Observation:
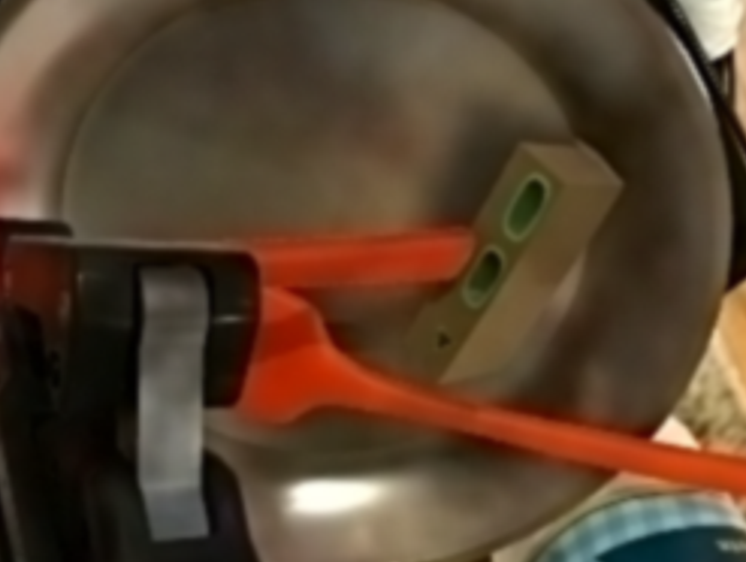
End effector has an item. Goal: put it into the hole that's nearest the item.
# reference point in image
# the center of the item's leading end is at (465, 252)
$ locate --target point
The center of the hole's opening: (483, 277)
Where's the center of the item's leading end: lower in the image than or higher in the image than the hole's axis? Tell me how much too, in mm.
Higher, 9.2 mm

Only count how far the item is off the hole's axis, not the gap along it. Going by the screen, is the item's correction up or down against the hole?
The correction is down on the screen.

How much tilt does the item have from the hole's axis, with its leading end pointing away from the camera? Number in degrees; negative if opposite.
-4

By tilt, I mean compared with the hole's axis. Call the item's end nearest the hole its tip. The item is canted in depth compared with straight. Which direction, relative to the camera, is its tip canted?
Toward the camera
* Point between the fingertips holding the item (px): (24, 265)
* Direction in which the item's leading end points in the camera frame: [0.83, 0.05, 0.55]
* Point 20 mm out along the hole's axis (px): (446, 280)
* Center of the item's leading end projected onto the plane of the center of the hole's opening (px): (482, 251)
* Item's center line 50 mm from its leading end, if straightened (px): (360, 259)
